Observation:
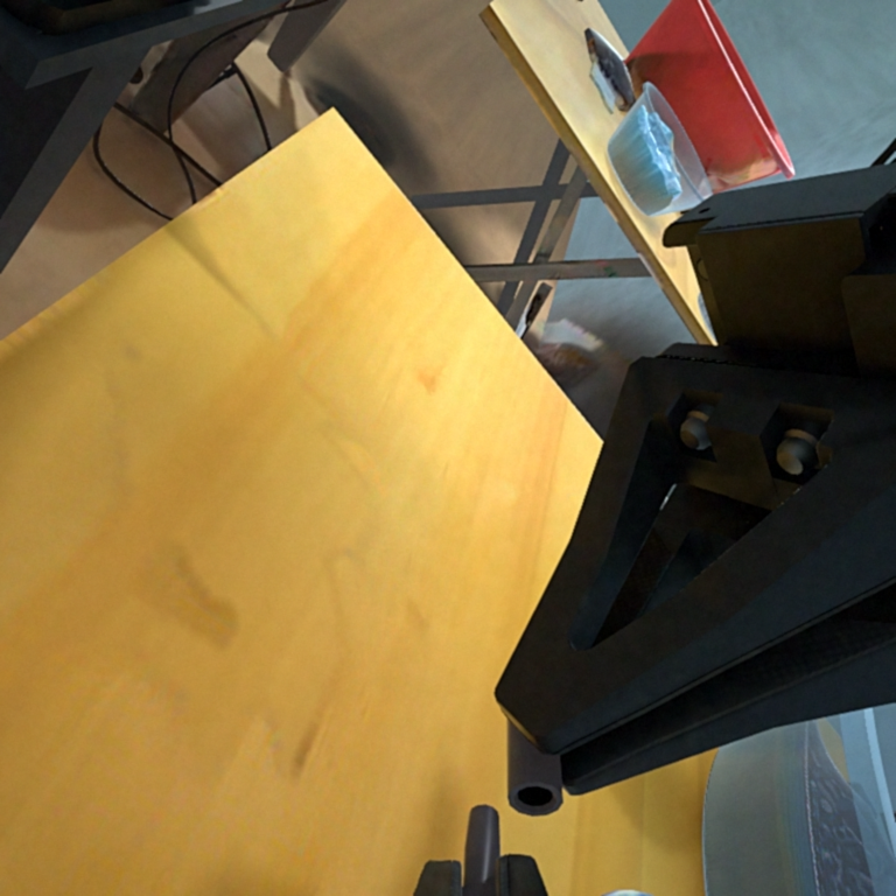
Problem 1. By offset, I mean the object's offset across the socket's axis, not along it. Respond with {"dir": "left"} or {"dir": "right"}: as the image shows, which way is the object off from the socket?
{"dir": "left"}

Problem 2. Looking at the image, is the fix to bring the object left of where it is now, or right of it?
The fix is to bring it right.

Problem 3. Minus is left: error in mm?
-7.7 mm

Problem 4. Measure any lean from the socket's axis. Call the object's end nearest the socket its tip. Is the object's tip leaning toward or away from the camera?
It's leaning away from the camera.
